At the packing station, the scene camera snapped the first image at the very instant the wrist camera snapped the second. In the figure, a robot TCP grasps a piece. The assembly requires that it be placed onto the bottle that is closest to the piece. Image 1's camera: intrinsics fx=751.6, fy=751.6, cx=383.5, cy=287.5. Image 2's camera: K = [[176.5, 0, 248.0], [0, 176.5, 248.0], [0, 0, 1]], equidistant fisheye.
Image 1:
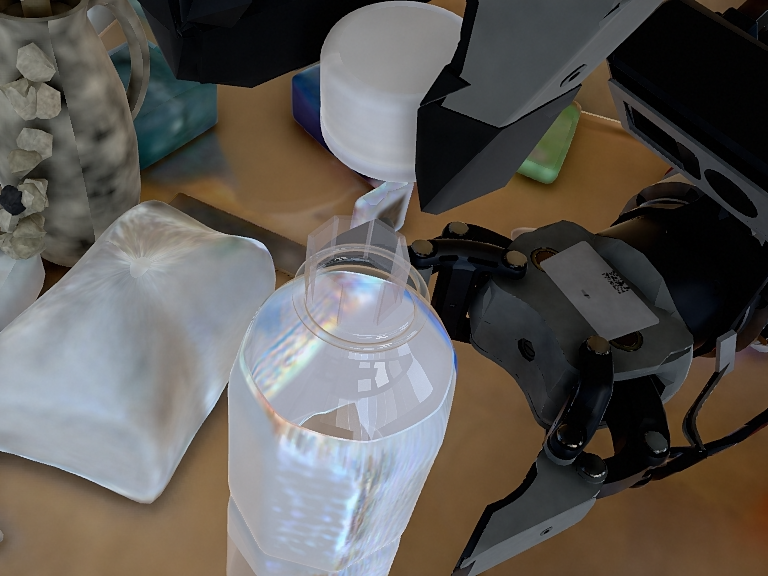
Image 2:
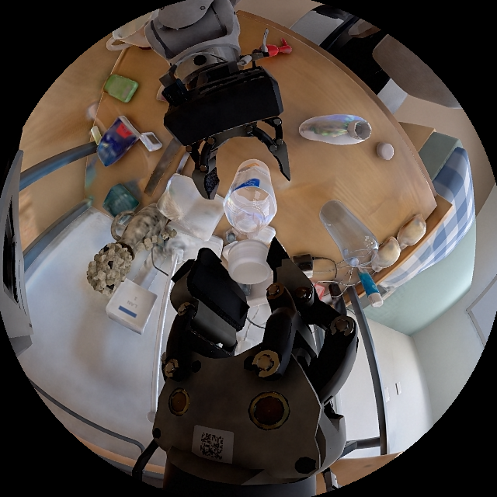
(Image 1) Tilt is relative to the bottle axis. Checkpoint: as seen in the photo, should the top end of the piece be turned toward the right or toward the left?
right

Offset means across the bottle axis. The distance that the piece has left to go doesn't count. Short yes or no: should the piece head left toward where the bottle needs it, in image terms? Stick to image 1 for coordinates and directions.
Yes

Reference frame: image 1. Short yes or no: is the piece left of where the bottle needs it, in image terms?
No

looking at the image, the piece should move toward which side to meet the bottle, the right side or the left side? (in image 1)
the left side

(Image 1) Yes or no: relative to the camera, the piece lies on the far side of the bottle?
No

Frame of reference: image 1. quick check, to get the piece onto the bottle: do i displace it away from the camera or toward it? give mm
away from the camera, 3 mm

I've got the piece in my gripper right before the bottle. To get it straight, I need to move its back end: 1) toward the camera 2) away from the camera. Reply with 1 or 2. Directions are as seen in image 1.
2

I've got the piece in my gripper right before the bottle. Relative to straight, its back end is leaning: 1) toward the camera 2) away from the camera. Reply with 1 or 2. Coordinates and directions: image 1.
1

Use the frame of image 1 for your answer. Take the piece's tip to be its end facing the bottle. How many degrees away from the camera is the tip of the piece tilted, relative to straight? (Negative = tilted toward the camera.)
8°
